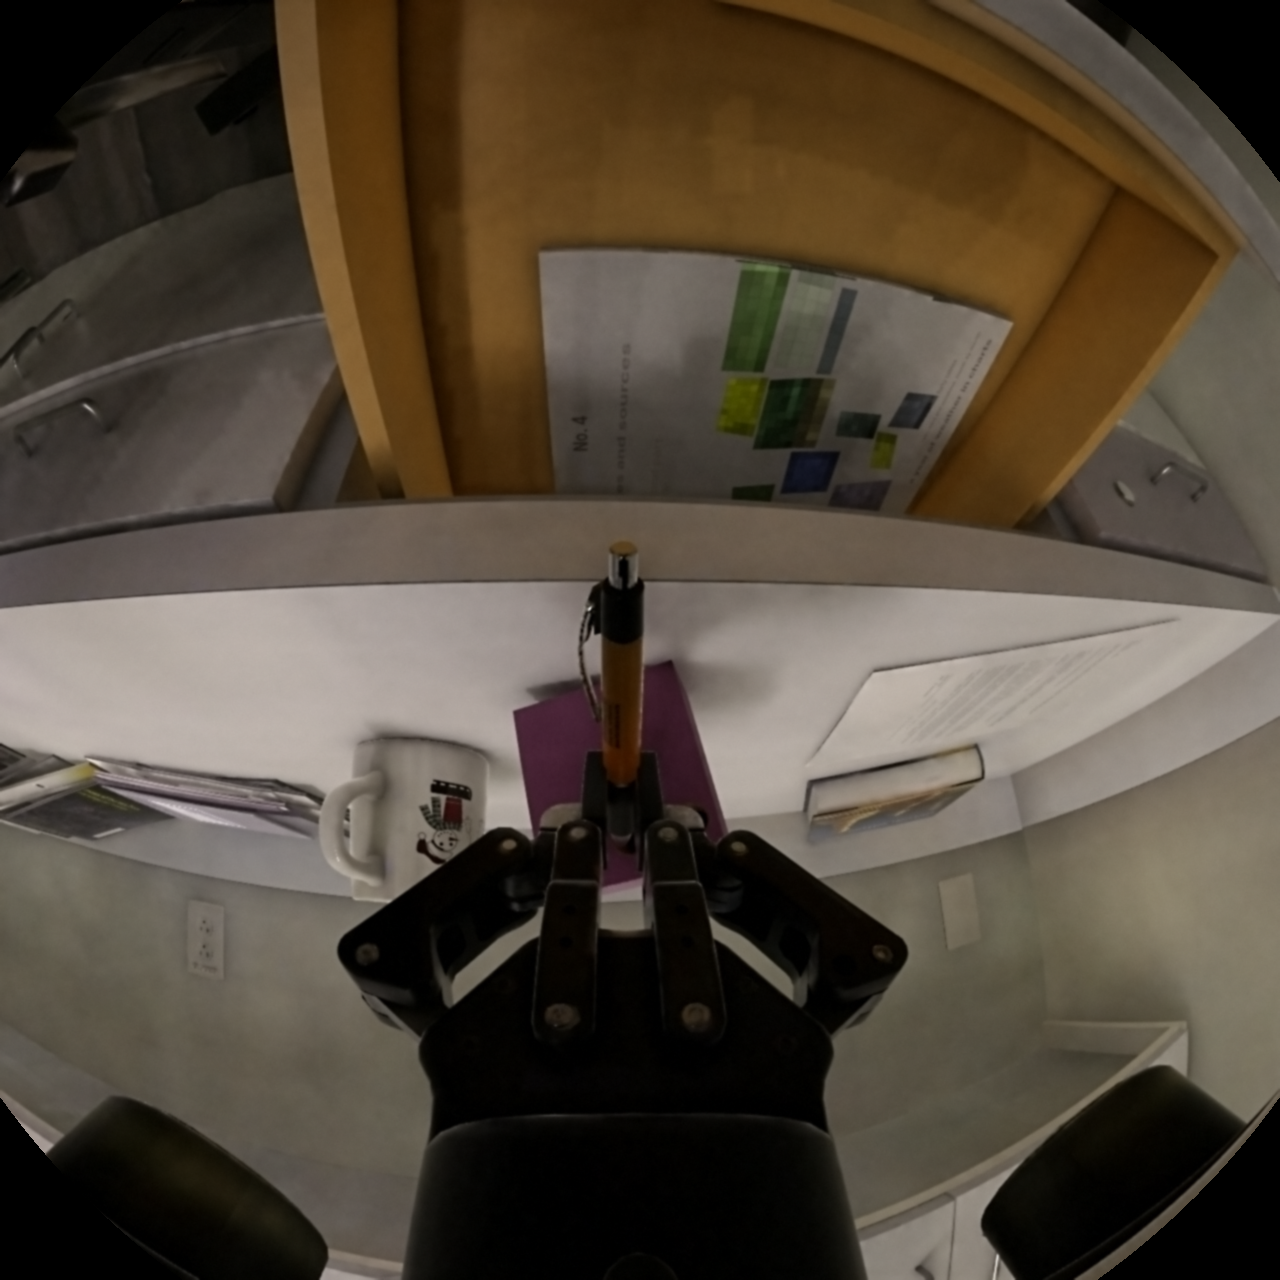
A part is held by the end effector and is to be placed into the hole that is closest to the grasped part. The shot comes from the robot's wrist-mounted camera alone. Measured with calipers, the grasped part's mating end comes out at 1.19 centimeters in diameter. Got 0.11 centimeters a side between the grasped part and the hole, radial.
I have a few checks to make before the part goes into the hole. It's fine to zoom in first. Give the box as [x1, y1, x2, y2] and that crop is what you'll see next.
[560, 780, 670, 890]
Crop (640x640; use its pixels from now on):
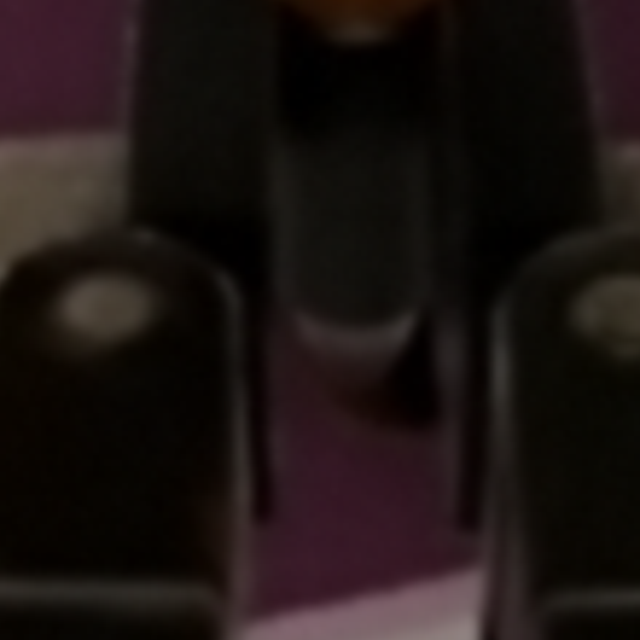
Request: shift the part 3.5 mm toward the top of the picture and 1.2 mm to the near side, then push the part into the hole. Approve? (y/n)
No. Tilt the part's tail end 25° toward the bottom of the picture and 6° to the far side, pivoting on its leading end. Then make that move, and push it straight in.
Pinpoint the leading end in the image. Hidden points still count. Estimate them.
(355, 368)
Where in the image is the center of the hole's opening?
(403, 333)
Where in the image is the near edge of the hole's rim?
(493, 366)
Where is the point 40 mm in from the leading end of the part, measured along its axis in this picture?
(356, 71)
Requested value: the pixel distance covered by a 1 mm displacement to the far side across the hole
13.5
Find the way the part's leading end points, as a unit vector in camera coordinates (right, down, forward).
[-0.03, 0.75, 0.66]
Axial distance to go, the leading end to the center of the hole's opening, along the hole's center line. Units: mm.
4.1 mm
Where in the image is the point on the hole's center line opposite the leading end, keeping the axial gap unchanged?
(388, 328)
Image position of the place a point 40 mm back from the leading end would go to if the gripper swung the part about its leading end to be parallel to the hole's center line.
(175, 306)
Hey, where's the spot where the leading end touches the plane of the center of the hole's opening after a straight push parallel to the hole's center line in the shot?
(370, 373)
